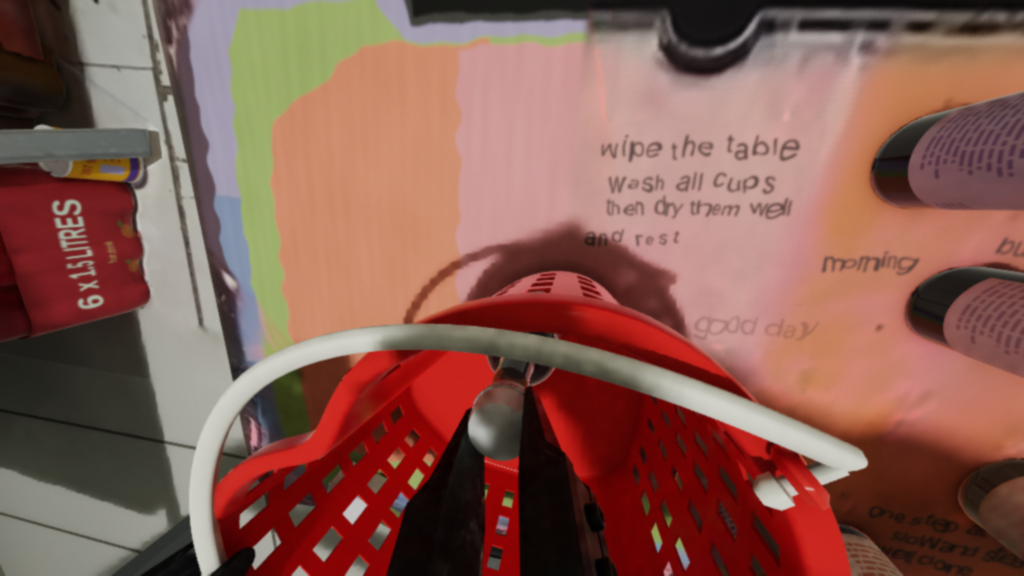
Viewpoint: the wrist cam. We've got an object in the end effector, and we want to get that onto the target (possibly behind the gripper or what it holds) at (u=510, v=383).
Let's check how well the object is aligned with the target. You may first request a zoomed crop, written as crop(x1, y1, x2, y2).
crop(440, 340, 560, 460)
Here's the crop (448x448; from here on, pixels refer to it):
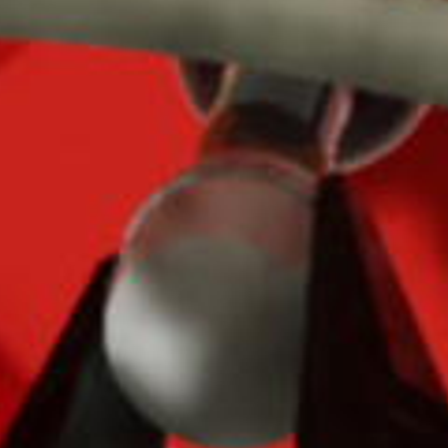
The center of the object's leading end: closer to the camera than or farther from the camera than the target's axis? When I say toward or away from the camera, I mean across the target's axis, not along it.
farther
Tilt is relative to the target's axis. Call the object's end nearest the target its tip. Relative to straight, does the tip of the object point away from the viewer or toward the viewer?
away
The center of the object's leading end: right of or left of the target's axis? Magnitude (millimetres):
right, 2 mm
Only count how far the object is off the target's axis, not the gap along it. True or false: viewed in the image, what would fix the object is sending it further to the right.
False
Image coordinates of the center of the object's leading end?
[251, 248]
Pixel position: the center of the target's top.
[261, 162]
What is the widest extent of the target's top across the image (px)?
137 px
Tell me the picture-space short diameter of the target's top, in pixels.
116 px
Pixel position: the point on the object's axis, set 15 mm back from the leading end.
[218, 345]
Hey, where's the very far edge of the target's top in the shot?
[242, 217]
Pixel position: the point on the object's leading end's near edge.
[283, 154]
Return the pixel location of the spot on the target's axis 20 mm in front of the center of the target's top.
[218, 285]
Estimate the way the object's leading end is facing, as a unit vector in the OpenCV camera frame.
[0.17, -0.17, 0.97]
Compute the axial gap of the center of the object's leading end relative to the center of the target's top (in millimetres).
11 mm
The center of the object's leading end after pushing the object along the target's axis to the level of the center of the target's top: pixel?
[271, 185]
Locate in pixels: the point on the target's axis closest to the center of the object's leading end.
[239, 224]
